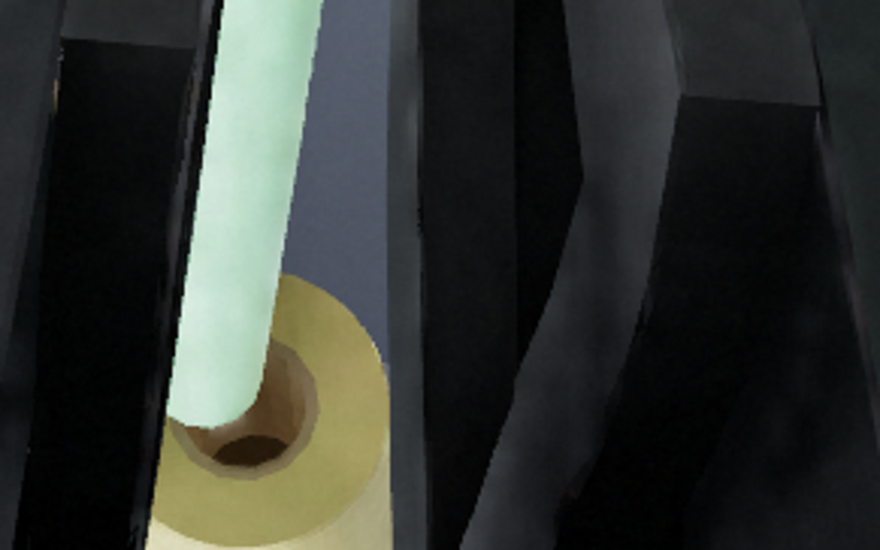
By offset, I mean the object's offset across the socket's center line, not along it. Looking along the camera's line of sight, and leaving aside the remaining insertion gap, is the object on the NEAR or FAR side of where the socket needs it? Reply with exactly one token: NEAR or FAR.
FAR

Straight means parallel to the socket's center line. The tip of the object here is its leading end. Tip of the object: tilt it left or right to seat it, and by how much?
Right by 7°

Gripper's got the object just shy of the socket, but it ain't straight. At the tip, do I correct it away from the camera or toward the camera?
Away

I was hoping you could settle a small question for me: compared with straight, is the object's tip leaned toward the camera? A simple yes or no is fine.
Yes

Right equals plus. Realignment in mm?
1.7 mm

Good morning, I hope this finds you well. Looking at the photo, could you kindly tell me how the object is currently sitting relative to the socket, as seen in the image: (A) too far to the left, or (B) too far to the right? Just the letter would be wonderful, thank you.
A

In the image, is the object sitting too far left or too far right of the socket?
Left
